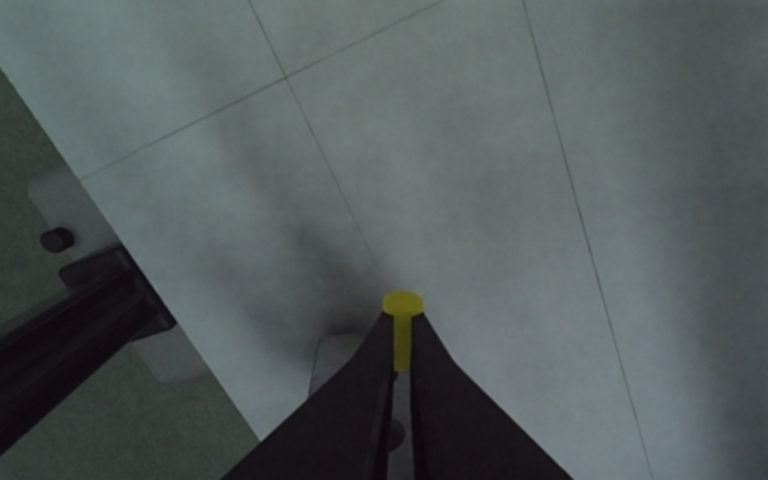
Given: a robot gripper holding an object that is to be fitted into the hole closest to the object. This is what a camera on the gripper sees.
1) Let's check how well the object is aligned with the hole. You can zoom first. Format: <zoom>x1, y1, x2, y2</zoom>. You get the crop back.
<zoom>300, 220, 560, 480</zoom>
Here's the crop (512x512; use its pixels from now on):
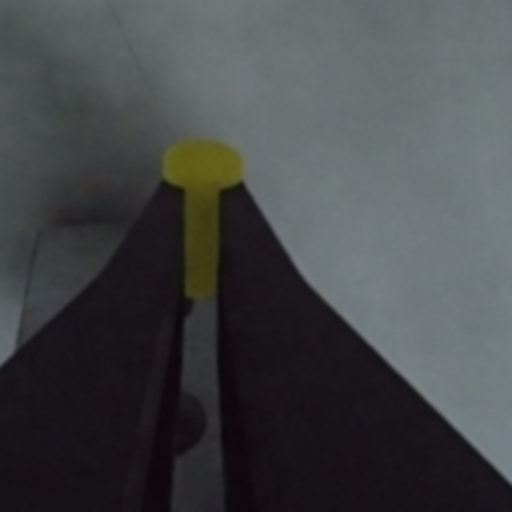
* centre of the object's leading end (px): [194, 290]
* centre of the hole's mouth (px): [165, 421]
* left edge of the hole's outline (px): [122, 425]
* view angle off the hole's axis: 43°
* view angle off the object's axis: 49°
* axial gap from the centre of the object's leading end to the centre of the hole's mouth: 29.2 mm
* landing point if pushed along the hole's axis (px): [205, 430]
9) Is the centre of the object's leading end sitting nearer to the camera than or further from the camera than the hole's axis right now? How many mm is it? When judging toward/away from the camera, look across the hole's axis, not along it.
2.8 mm nearer
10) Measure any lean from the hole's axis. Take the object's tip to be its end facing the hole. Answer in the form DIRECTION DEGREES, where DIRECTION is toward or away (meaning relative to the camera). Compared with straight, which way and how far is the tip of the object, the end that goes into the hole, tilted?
away 3
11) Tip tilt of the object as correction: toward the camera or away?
As correction, the tip should be tilted 3° toward the camera.
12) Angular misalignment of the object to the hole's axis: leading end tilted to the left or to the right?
left
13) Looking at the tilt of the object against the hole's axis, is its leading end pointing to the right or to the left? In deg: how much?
6° left
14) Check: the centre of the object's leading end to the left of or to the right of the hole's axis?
right
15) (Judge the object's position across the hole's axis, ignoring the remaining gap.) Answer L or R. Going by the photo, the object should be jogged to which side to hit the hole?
L
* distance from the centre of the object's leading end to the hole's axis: 7.3 mm
